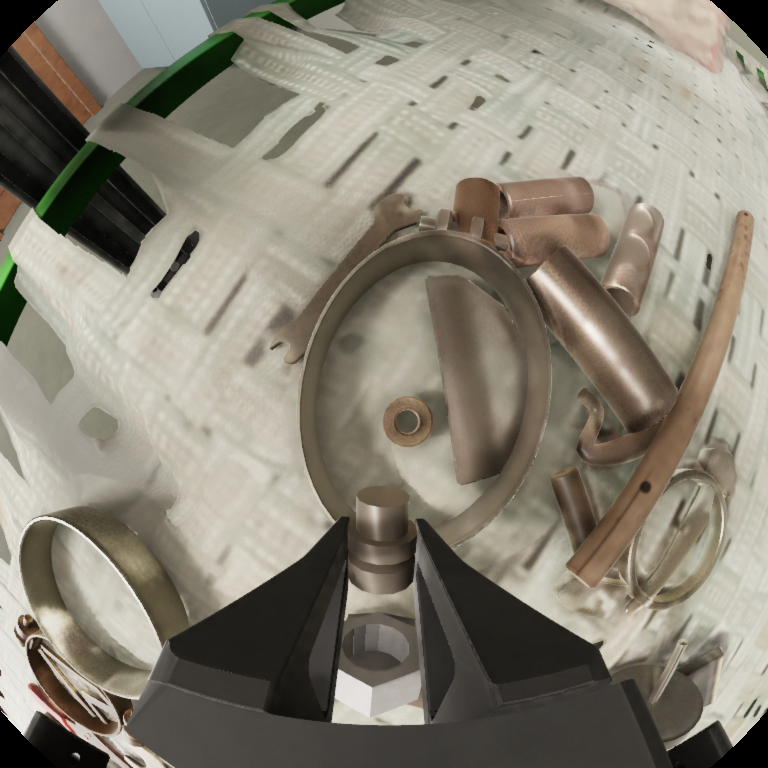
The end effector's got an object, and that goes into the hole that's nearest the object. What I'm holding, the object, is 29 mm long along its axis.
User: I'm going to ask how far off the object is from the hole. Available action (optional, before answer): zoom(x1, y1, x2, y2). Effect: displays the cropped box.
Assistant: zoom(220, 430, 530, 740)
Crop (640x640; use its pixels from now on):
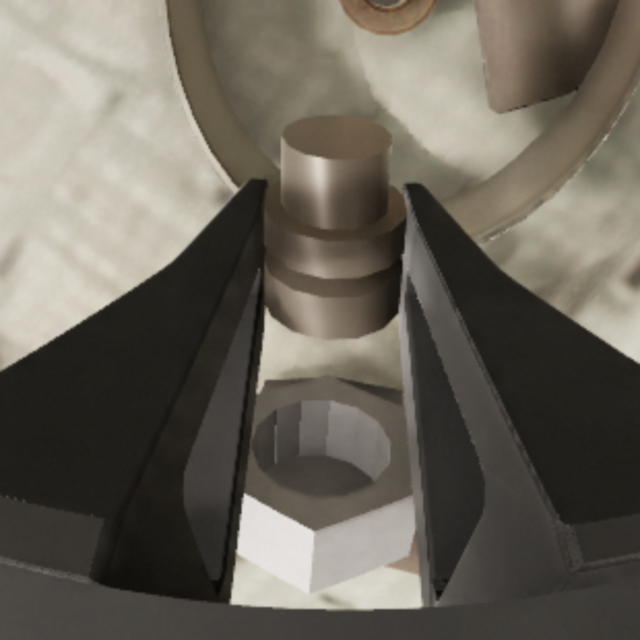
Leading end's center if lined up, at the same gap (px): (331, 313)
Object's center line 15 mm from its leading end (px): (335, 220)
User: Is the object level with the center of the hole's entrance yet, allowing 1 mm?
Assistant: No
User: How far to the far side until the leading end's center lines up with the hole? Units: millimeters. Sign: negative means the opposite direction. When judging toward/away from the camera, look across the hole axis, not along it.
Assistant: -4.2
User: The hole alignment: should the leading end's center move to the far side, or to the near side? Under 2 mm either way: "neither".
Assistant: Near side
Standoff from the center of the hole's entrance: 32.7 mm
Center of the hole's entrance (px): (321, 445)
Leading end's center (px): (331, 297)
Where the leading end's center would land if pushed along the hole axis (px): (321, 429)
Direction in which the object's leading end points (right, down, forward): [-0.04, 0.99, 0.10]
